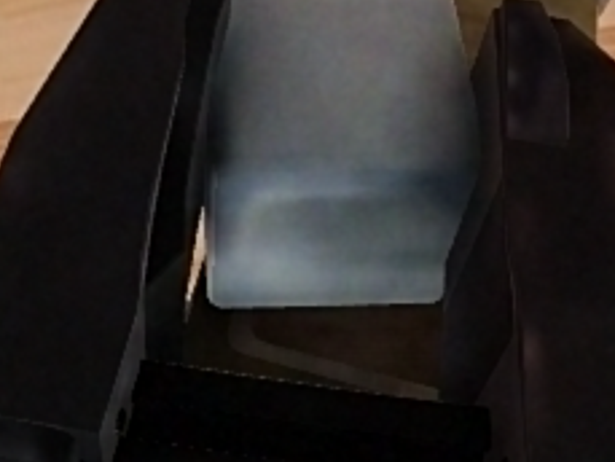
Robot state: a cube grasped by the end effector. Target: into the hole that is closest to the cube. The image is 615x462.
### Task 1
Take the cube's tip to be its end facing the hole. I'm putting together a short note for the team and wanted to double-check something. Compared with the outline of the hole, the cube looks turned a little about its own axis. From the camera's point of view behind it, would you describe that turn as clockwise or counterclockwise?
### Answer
Counterclockwise
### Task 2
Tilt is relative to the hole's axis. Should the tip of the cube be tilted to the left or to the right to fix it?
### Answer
The tip should be tilted to the left.
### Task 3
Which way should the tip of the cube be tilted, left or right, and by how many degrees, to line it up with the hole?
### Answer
Left, 5 degrees
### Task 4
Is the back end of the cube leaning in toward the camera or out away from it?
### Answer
toward
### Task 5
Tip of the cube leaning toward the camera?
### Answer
No
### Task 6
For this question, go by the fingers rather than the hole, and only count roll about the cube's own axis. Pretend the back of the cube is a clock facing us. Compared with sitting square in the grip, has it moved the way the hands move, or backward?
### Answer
It has moved backward, 11°.
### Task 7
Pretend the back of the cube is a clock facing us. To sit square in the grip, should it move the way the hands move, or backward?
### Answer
It should move the way the hands move, 11°.
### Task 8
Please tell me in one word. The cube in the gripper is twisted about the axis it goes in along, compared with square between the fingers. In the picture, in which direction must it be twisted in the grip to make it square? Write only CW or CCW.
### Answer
CW
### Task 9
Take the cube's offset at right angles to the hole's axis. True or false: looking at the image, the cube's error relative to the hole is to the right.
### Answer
False
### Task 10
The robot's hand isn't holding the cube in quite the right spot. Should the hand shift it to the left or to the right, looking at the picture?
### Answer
It should shift it to the right.
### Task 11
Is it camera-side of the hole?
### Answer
No.
